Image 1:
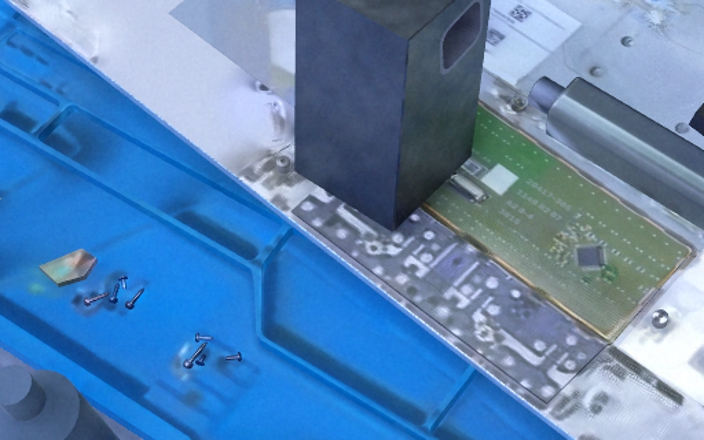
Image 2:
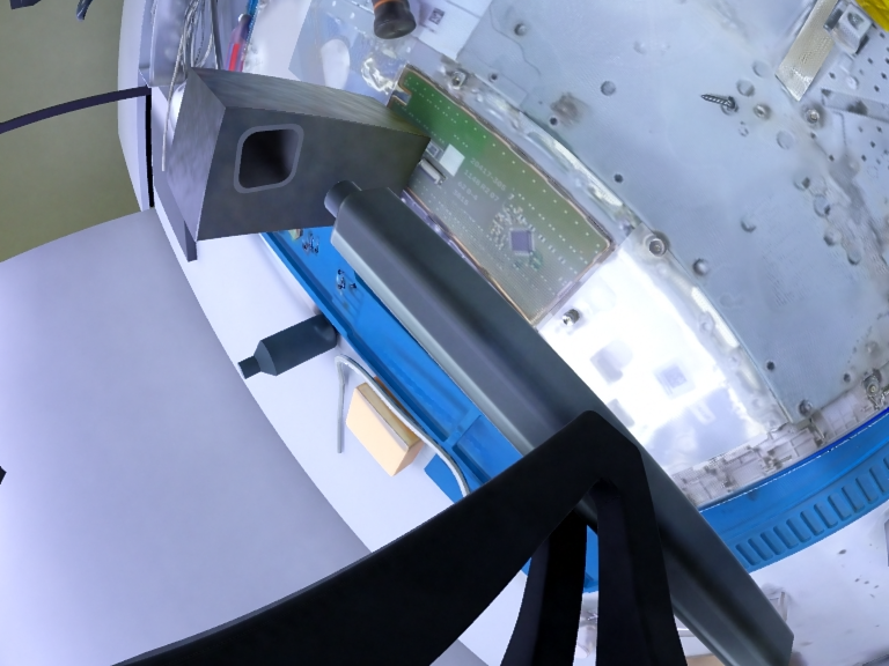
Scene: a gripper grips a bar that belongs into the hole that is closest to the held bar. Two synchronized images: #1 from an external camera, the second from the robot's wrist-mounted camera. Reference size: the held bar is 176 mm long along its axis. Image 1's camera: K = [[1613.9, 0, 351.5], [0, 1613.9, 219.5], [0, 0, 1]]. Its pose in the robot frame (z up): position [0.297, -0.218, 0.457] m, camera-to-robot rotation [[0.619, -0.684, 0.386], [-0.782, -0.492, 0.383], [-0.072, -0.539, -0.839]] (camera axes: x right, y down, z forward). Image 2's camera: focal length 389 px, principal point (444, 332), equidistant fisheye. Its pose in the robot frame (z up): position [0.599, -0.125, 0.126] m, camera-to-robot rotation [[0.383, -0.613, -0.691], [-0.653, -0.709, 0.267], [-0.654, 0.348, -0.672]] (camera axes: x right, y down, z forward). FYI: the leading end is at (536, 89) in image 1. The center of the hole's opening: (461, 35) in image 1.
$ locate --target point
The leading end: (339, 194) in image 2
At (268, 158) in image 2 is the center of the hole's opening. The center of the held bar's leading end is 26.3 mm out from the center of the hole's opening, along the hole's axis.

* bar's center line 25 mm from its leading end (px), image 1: (605, 131)
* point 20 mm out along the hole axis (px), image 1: (516, 65)
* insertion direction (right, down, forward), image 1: [-0.78, -0.49, 0.38]
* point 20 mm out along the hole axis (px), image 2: (298, 193)
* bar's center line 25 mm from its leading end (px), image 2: (397, 254)
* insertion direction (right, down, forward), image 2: [-0.65, -0.71, 0.27]
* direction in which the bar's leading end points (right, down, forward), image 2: [-0.66, -0.71, 0.24]
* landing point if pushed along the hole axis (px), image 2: (295, 150)
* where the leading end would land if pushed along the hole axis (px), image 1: (465, 50)
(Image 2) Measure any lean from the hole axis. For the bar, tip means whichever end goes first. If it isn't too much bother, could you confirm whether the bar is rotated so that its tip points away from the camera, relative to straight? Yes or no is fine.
No
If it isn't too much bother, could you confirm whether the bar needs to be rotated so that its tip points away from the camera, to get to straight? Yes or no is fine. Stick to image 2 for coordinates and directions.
Yes
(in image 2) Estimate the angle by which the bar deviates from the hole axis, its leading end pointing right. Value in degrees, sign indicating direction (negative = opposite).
0
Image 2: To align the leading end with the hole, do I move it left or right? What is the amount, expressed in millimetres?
left, 8 mm
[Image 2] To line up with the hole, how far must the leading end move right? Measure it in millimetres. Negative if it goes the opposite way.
-8
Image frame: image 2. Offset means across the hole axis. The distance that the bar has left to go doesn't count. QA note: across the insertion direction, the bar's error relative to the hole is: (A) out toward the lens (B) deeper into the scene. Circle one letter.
B
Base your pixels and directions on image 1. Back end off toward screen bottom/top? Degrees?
Toward screen bottom, 2°
